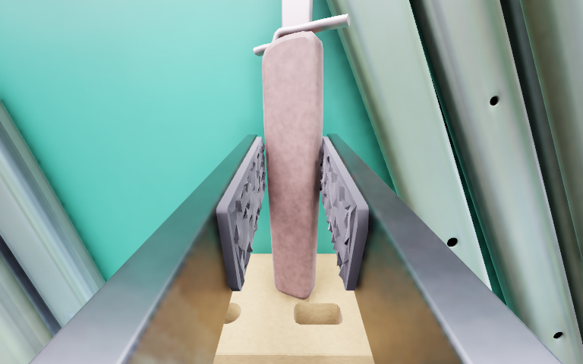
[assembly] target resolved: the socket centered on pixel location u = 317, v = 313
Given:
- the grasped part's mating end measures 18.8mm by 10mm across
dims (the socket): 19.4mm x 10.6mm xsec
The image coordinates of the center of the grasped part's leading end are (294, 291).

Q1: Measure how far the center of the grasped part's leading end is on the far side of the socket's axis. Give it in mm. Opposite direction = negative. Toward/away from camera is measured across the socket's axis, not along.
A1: 11

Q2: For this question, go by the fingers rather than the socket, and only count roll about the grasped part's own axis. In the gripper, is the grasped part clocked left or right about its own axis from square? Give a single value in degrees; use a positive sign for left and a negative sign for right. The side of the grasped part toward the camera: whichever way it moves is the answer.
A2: 25

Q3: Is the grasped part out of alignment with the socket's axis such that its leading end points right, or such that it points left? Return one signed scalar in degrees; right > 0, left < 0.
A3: 0

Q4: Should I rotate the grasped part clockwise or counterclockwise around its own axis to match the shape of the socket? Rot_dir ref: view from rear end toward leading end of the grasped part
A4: counterclockwise

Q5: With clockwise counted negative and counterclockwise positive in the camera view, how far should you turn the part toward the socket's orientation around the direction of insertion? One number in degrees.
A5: +25°

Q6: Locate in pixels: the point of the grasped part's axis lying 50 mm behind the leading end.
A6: (294, 187)

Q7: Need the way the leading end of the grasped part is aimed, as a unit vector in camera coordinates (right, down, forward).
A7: [0.01, 0.97, 0.25]

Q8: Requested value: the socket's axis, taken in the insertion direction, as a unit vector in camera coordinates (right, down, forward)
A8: [0.01, 0.97, 0.25]

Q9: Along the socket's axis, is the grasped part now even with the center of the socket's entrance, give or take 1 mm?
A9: yes

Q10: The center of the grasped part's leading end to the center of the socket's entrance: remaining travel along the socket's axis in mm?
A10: 0 mm
